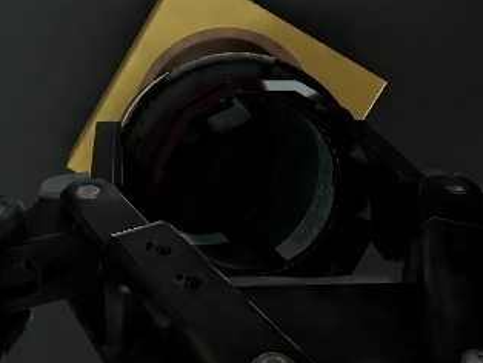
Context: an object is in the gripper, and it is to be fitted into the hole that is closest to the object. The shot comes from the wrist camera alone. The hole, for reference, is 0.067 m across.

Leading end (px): (193, 149)
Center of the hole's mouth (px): (224, 119)
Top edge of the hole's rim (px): (226, 37)
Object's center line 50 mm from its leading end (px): (214, 162)
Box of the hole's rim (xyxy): [142, 37, 306, 199]
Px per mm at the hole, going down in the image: 2.4
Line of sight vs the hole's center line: 15°
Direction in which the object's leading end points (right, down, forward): [-0.01, 0.01, 1.00]
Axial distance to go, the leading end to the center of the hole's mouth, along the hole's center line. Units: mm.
Hard to tell when looking along the axis: about 0 to 14 mm. A look from the side would help.
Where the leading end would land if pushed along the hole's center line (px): (191, 146)
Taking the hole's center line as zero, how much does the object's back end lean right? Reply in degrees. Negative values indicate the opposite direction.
0
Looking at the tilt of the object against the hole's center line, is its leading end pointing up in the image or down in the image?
Down
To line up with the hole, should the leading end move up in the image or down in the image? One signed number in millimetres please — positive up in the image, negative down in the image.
+11
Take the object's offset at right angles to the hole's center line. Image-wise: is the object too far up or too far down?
Too far down
